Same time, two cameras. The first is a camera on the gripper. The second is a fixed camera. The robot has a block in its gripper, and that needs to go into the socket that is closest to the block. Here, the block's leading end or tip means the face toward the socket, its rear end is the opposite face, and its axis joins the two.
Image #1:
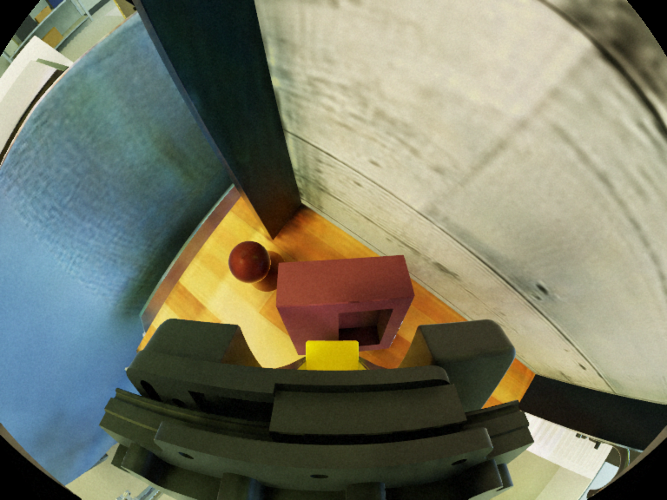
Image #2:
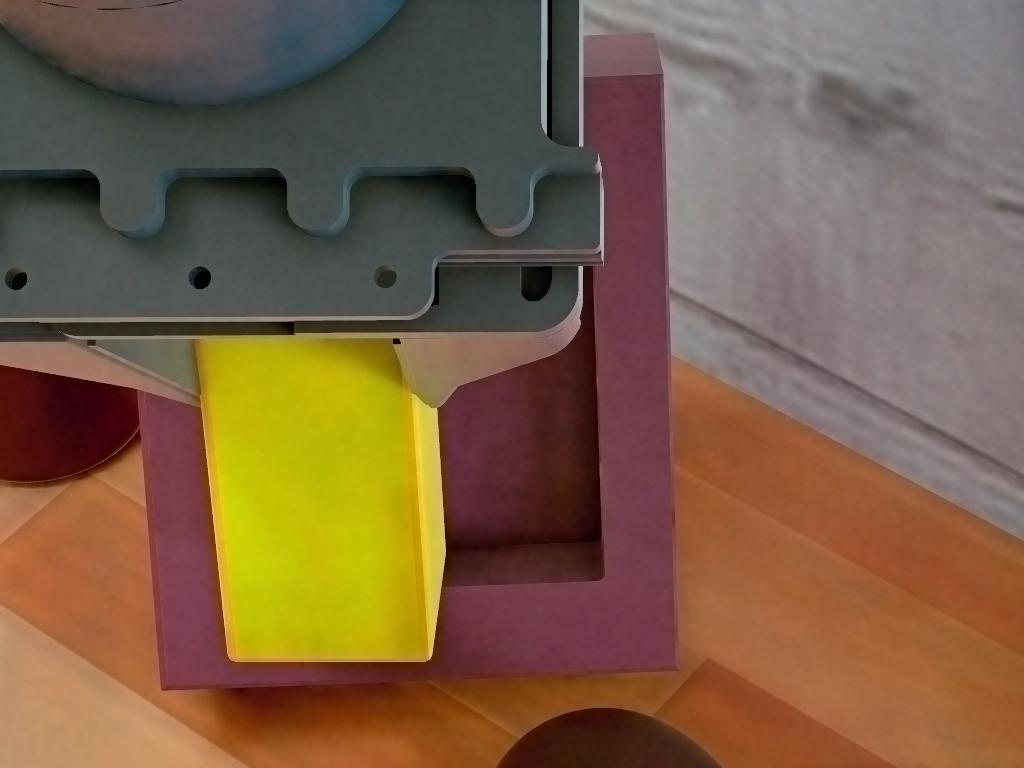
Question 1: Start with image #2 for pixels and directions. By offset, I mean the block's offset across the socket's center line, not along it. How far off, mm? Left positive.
22 mm
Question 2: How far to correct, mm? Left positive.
-22 mm
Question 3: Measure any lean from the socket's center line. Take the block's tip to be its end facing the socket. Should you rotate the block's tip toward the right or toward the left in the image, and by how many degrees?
Toward the left, 2°
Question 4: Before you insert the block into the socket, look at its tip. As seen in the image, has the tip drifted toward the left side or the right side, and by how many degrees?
The right side, 2 degrees
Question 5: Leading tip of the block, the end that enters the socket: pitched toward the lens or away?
Toward the lens
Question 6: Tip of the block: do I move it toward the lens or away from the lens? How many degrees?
Away from the lens, 14°
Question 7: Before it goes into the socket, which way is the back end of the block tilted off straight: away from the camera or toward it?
The back end is tilted 14° away from the camera.
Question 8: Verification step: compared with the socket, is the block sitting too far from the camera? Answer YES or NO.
NO
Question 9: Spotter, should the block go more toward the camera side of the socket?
No
